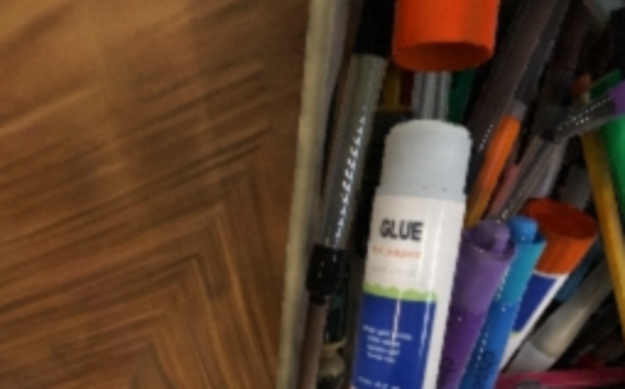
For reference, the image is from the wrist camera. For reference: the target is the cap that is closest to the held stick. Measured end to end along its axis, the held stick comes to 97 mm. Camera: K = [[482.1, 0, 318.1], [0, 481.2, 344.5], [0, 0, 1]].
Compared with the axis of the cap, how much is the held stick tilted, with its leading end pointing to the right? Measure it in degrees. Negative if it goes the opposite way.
2.9

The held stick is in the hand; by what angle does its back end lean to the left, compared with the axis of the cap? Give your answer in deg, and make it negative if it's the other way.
2.9

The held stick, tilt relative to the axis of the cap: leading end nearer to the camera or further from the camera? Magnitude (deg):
Further, 3.2 degrees

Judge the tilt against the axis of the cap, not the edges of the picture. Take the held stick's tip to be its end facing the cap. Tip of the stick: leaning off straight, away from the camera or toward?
Away

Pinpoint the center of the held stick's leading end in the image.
(429, 129)

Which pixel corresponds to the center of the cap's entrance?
(441, 58)

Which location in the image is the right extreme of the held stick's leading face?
(469, 130)

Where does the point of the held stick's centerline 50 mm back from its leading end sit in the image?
(407, 302)

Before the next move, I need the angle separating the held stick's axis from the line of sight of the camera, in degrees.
76.7 degrees

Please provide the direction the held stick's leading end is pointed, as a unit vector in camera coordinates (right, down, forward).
[0.09, -0.98, -0.20]

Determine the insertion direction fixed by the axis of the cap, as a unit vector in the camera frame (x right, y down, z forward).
[0.03, -0.97, -0.24]

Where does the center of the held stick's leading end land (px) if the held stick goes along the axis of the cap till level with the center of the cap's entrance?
(435, 55)

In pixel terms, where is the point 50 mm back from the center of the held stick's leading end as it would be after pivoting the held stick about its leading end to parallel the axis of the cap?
(416, 301)

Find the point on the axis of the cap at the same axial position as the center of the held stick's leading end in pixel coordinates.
(435, 130)
